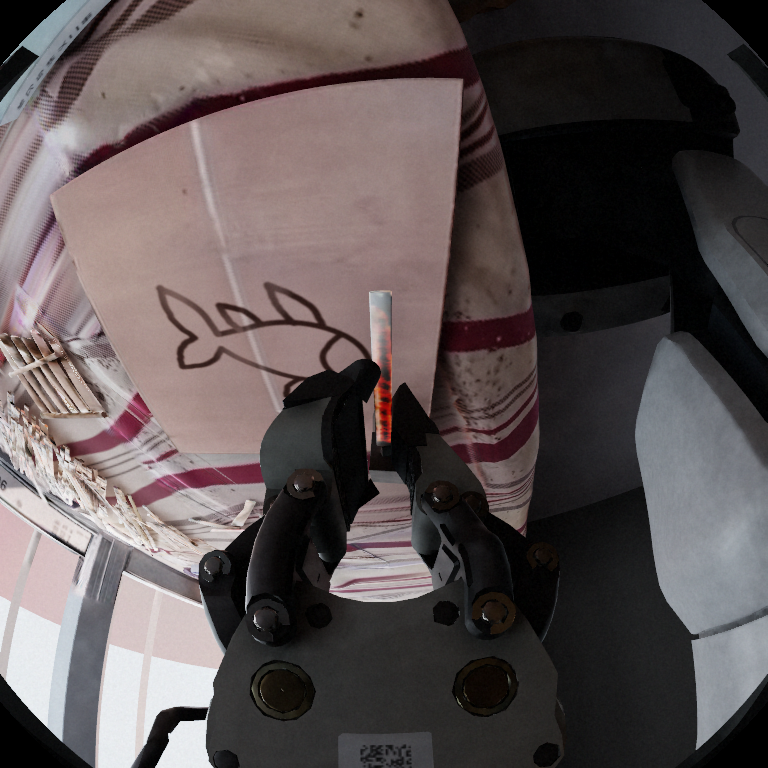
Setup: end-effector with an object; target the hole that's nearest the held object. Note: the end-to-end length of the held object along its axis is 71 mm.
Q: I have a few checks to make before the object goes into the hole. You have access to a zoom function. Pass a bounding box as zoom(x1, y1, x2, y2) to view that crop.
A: zoom(330, 390, 430, 490)
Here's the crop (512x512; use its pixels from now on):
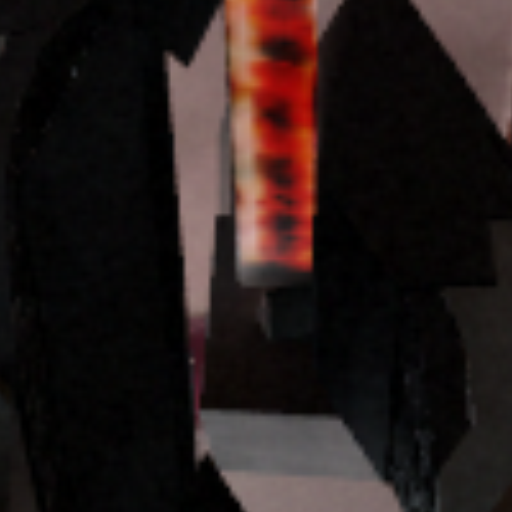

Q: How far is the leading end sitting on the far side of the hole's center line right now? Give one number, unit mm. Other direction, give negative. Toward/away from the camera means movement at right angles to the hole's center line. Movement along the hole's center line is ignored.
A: 2.4

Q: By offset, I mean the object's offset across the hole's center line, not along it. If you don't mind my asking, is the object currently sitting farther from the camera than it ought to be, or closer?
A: farther

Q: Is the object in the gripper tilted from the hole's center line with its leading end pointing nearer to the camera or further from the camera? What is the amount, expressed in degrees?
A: nearer, 20 degrees

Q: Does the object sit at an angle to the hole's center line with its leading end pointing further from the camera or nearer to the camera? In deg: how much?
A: nearer, 20 degrees

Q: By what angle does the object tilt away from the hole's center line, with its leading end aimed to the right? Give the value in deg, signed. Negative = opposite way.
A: -1

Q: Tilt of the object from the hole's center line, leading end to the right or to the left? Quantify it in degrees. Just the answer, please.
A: left, 1 degree
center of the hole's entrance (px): (321, 312)
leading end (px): (277, 281)
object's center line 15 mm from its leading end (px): (274, 164)
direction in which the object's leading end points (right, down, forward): [0.02, 0.74, 0.68]
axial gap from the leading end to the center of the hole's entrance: 1.5 mm
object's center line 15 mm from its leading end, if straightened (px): (272, 222)
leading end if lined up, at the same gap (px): (320, 307)
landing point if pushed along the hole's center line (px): (278, 287)
